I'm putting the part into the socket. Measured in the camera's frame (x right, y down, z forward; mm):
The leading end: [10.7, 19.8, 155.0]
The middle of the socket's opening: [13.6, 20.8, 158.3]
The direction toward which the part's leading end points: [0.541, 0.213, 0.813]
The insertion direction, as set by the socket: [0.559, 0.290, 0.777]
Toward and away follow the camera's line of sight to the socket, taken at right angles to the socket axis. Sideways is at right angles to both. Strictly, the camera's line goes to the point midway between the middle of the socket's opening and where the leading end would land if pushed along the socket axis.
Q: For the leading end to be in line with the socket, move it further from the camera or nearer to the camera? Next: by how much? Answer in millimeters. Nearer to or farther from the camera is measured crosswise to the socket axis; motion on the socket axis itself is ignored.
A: 0 mm
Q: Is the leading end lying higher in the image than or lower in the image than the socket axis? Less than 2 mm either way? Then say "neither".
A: neither
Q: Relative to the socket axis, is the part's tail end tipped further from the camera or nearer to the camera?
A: Nearer
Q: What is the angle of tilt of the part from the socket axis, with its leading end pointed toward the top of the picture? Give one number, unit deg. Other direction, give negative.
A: 4
